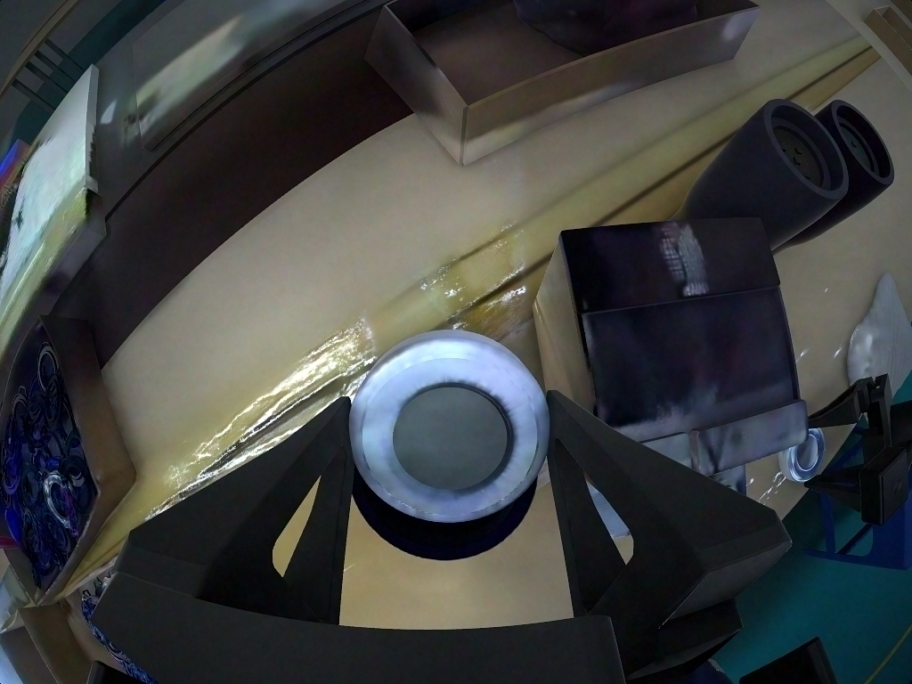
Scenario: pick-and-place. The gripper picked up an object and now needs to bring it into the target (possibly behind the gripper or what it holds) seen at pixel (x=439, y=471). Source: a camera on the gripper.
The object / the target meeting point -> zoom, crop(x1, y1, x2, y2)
crop(190, 130, 690, 630)
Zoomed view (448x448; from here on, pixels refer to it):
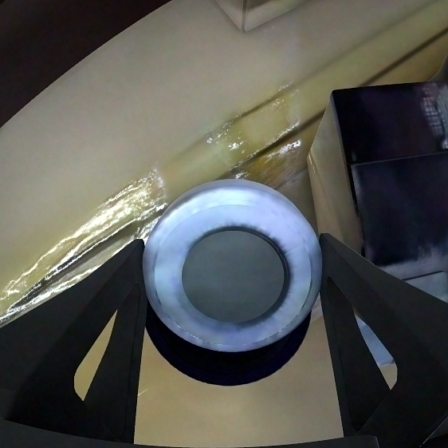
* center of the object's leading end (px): (232, 262)
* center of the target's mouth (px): (223, 306)
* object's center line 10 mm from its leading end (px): (232, 273)
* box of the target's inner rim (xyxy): [153, 233, 296, 374]
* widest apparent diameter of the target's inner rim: 145 px
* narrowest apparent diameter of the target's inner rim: 139 px
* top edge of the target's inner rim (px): (223, 233)
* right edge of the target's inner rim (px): (297, 306)
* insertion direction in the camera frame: [0.09, 0.15, 0.98]
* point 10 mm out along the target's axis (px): (219, 310)
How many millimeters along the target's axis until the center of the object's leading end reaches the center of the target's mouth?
Hard to tell from nearly end-on: about 14 to 30 mm. A side view would settle it.
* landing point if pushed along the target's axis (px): (237, 259)
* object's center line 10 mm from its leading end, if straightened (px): (228, 263)
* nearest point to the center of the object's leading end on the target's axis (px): (215, 316)
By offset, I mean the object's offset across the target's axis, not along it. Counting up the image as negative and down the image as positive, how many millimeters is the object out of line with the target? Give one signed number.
-20 mm
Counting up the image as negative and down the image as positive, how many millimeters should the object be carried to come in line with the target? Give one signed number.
+20 mm
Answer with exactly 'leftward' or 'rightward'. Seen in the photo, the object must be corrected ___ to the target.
leftward
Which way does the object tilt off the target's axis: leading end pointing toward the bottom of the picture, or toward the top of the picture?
up
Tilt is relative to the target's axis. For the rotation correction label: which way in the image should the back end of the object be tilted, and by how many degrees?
Left, 7°
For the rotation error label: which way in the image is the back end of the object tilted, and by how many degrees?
Right, 7°
